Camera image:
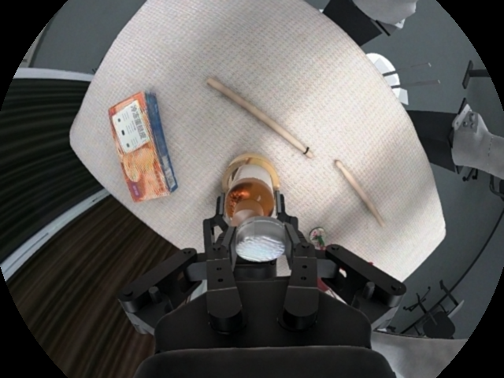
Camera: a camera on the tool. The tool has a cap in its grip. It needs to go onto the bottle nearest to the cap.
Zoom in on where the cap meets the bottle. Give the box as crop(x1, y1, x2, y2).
crop(210, 160, 320, 270)
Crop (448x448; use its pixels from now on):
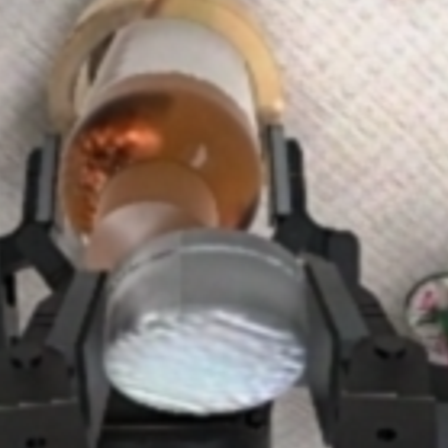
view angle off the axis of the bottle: 32°
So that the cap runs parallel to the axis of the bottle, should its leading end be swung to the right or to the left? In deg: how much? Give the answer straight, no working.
0°
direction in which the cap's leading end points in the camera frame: [0.01, -0.64, 0.77]
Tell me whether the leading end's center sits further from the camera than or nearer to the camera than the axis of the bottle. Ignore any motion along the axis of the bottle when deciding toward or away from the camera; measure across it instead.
nearer
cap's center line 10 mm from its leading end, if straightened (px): [207, 319]
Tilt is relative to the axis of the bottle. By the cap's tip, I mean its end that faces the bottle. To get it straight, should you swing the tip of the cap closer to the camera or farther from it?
farther
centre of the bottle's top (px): [151, 260]
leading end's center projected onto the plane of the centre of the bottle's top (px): [202, 214]
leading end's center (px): [206, 291]
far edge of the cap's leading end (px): [202, 343]
